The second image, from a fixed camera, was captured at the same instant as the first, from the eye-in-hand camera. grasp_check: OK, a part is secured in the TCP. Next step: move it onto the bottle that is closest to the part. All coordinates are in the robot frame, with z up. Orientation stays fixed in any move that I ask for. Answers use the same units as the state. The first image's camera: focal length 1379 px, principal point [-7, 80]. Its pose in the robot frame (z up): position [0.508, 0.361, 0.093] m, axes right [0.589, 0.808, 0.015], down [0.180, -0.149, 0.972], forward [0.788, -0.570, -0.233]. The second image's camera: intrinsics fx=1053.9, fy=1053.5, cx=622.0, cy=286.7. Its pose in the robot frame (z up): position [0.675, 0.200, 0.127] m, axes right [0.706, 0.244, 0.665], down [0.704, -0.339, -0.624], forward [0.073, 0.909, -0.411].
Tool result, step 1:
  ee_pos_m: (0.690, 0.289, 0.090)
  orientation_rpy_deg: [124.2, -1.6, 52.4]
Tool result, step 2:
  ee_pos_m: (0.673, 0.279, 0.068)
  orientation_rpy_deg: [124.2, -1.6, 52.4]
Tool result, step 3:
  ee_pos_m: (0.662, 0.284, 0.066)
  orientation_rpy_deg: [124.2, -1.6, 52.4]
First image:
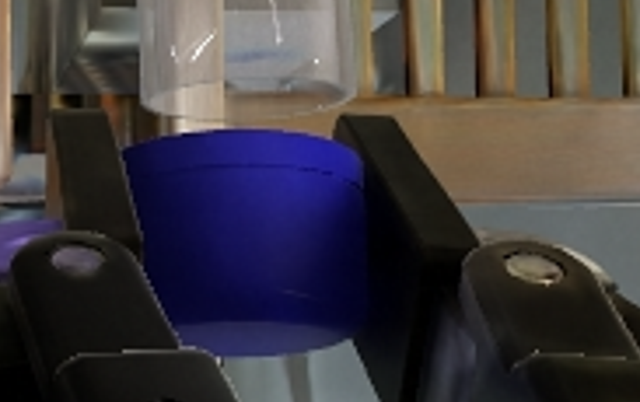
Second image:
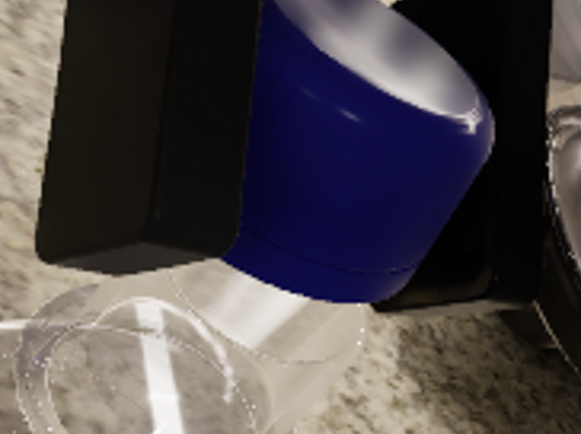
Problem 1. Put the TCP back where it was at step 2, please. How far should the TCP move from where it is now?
(0.011, -0.005, 0.002)
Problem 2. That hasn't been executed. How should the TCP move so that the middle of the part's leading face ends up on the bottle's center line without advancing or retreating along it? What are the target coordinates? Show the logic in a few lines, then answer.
Now at (0.662, 0.284, 0.066)
Move by (0.004, 0.001, 0.000)
x: 0.662 + 0.004 = 0.666
y: 0.284 + 0.001 = 0.285
z: 0.066 + 0.000 = 0.066
Answer: (0.666, 0.285, 0.066)
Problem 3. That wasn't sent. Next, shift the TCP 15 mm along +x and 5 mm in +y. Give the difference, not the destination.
(0.015, 0.005, 0.000)
